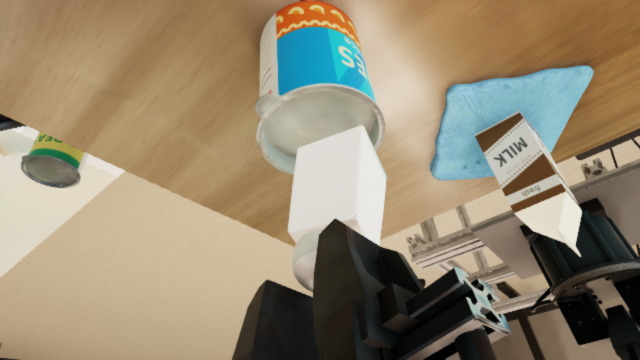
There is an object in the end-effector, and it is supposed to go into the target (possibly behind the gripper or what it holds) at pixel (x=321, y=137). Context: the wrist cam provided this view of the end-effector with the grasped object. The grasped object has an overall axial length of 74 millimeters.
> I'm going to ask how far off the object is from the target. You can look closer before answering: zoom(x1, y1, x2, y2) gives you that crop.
zoom(200, 0, 470, 270)
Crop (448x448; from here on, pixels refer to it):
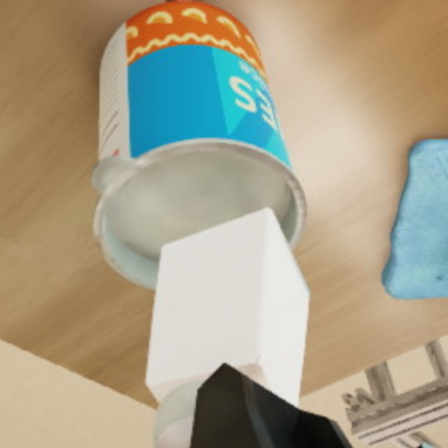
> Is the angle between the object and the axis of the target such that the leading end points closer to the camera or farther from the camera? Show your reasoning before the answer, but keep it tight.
If it were straight, the object would be seen about 50° from end-on
It's seen about 34° from end-on
Its rear end leans 50 - 34 = 16° closer to the camera, so its leading end points farther from the camera
Answer: Farther
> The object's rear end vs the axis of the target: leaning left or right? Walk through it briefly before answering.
Leading end at x=233, y=269
30 mm back along its center line: x=228, y=332
If it were straight, that would be at x=247, y=352
The difference has a component of 16.6 px left
At about 3.75 px/mm, that's 16.6 / 3.75 = 4.4 mm
Its rear end leans asin(4.4 / 30) = 8° that way, so its leading end points right
Answer: Left
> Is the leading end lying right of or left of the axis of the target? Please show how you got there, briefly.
Leading end at x=233, y=269, target at x=201, y=228
Gap along the axis ≈ 15.2 mm
Pushed straight in, it lands at x=228, y=232
Its miss has a component of 25.9 px right
Scale that way ≈ 3.17 px/mm
Offset = 25.9 / 3.17 = 8.2 mm
Answer: Right
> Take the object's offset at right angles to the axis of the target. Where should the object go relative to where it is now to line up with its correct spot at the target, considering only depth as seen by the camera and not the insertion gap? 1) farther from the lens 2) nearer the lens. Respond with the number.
2
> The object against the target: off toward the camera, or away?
away
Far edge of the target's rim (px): x=211, y=288
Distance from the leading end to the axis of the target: 8.9 mm
